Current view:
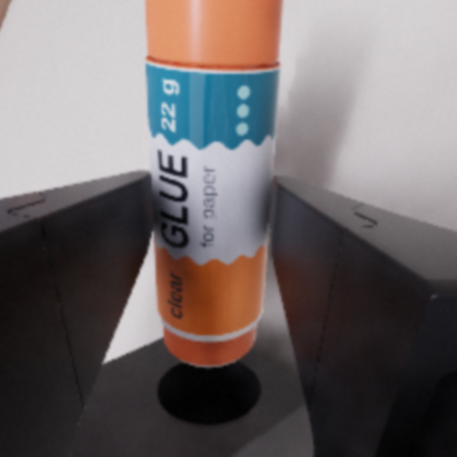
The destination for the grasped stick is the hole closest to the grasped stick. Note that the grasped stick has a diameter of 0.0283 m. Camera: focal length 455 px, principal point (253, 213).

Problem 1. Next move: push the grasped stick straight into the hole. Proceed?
No. Tilt the grasped stick's rear end 8 degrees away from the camera, pivoting on its leading end. Move the grasped stick 2.0 mm toward the camera. Then guide it straight in.

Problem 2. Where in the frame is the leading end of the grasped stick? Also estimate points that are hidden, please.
(210, 339)

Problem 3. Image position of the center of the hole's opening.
(209, 387)

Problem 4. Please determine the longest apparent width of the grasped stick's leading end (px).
84 px

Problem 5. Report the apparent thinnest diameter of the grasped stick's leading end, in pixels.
57 px

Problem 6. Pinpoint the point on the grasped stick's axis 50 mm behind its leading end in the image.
(212, 172)

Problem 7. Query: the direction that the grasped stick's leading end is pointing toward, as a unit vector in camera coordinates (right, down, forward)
[-0.05, 0.90, 0.43]

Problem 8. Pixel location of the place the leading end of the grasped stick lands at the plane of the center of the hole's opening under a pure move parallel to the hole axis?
(209, 382)
